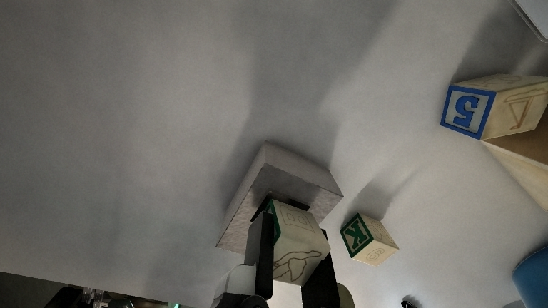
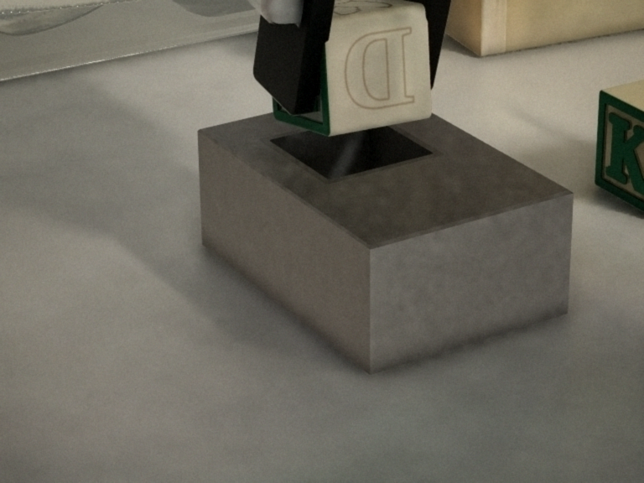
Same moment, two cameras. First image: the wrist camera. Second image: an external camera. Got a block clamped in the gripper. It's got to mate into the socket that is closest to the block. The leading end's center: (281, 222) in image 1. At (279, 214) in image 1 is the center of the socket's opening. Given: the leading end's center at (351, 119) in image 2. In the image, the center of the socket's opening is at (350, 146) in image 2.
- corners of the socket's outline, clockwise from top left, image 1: (269, 190), (310, 206), (288, 234), (249, 221)
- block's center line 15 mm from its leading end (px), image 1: (286, 240)
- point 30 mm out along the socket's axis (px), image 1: (283, 255)
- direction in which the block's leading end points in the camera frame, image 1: [-0.16, -0.34, 0.93]
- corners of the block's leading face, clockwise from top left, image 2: (272, 119), (372, 102), (433, 118), (329, 138)
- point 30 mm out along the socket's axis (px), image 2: (350, 37)
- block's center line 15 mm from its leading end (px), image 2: (348, 62)
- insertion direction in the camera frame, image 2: [0.01, 0.90, 0.43]
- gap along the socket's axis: 7.4 mm
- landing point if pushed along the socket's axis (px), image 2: (352, 145)
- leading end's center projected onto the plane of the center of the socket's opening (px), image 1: (280, 214)
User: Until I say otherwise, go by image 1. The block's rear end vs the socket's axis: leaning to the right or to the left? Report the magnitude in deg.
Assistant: 8° right
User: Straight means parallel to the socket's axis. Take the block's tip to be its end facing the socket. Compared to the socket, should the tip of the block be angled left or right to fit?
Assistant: Right.
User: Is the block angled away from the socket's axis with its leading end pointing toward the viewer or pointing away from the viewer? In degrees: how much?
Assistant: 7° away
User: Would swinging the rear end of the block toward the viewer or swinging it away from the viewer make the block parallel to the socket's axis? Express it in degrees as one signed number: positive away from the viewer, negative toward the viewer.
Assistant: 7
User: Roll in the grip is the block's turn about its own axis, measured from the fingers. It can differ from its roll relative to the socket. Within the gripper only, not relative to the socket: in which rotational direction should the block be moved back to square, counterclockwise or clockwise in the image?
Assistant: Counterclockwise
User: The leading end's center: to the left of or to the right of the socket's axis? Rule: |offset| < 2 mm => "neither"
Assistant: neither
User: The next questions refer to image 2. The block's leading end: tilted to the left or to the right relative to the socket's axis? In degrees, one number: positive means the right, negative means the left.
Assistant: 3
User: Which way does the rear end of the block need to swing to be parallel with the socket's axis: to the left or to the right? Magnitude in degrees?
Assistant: 3° right
